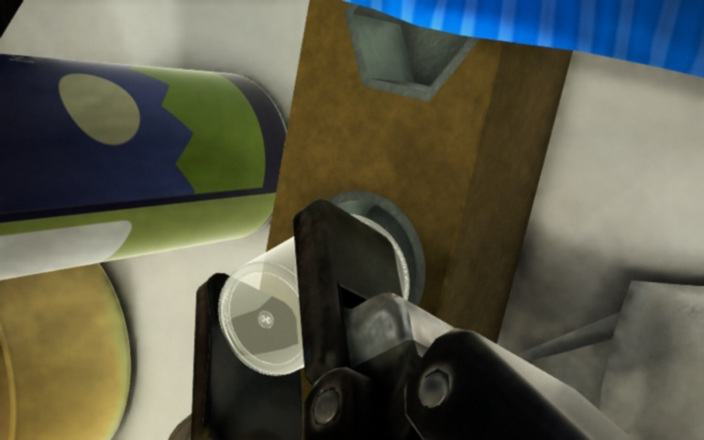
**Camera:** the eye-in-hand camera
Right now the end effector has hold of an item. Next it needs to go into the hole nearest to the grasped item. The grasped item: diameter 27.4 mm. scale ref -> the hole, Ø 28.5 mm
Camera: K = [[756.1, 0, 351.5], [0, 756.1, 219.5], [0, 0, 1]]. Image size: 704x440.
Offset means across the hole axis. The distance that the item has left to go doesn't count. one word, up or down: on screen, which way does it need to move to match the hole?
up

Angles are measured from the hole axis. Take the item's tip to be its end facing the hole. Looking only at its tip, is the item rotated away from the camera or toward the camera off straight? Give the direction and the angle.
Away from the camera, 5°

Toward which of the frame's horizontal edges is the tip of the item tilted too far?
Toward the top edge

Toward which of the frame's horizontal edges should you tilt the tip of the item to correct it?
Toward the bottom edge

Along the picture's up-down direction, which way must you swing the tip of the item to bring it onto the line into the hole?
Downward
